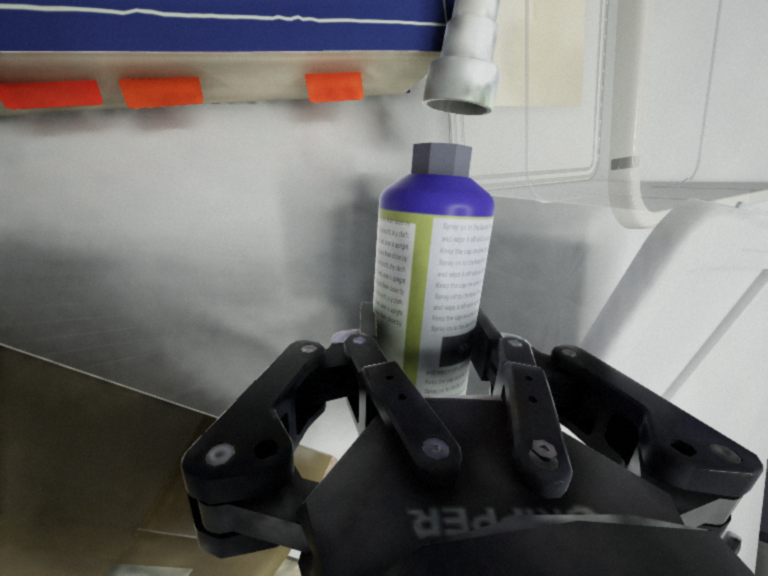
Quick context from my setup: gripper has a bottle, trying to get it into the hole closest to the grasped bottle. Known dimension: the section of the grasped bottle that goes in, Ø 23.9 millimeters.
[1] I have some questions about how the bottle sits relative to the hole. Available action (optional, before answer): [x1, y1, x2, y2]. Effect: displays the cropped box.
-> [300, 20, 660, 380]
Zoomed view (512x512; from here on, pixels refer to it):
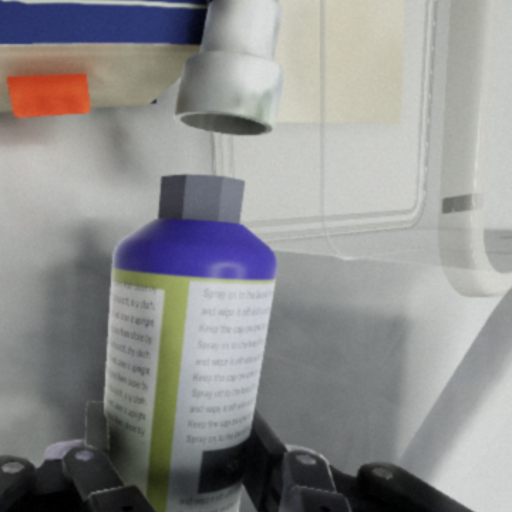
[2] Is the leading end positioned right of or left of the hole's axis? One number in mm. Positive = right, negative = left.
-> -3.1
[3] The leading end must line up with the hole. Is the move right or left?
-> right
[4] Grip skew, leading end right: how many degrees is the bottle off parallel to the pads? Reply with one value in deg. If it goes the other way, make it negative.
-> 1
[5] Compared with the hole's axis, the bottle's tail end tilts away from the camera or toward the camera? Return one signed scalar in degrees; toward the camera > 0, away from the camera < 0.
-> 2
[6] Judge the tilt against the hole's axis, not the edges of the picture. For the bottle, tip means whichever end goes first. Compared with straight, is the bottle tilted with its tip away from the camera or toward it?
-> It's tilted with its tip away from the camera.
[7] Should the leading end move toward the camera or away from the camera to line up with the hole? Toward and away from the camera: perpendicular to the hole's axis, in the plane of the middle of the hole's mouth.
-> away
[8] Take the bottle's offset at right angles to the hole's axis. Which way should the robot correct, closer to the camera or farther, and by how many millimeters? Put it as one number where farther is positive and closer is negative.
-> +14.1 mm
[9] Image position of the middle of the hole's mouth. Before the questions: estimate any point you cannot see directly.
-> (222, 124)
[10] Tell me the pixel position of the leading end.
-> (201, 180)
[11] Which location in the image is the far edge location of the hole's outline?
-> (221, 132)
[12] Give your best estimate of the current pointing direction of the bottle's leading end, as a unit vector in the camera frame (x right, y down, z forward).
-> [0.06, -0.95, -0.30]
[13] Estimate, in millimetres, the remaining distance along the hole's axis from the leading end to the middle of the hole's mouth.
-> 17.8 mm
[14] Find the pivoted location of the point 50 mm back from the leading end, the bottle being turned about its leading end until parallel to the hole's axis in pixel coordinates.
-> (172, 341)
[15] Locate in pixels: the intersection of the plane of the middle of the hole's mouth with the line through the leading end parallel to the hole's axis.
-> (214, 113)
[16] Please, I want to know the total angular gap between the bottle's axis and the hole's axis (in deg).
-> 5 deg
